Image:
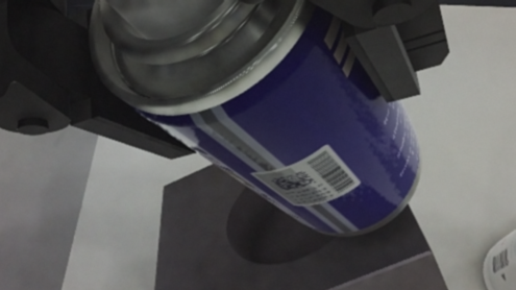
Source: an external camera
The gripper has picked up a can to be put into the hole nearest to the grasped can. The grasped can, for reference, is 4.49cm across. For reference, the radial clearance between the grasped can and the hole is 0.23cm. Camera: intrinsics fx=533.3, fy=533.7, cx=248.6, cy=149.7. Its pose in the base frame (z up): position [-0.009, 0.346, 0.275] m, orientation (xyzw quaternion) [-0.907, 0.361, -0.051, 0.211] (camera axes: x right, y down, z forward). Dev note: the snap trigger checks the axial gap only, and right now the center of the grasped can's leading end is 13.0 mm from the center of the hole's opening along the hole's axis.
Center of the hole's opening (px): [290, 204]
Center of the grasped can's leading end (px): [347, 165]
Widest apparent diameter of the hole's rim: 146 px
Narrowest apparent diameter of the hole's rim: 94 px
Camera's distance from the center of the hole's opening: 18.3 cm
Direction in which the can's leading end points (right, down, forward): [0.44, 0.36, 0.82]
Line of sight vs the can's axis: 26°
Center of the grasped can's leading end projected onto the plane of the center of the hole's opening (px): [361, 194]
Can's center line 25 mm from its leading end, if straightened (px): [316, 102]

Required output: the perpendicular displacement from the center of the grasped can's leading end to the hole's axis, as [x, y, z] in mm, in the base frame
[-15.8, 15.6, -11.1]

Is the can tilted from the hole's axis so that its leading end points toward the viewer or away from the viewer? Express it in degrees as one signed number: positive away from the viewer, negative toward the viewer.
26

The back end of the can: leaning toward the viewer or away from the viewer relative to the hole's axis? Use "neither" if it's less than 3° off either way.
Toward

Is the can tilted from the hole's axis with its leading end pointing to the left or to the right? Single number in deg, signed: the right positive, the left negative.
9

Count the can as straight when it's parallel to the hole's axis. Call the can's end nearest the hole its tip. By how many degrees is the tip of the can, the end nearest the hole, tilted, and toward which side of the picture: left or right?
9° to the right

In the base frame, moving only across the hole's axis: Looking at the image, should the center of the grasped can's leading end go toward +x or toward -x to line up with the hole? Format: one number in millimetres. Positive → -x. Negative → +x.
15.8

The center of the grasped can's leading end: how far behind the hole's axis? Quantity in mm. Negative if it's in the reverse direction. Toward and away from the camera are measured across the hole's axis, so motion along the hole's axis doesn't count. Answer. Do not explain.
-11.7

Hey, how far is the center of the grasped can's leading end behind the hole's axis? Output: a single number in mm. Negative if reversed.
-11.7

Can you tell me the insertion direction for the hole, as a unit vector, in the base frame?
[0.00, -0.58, -0.81]
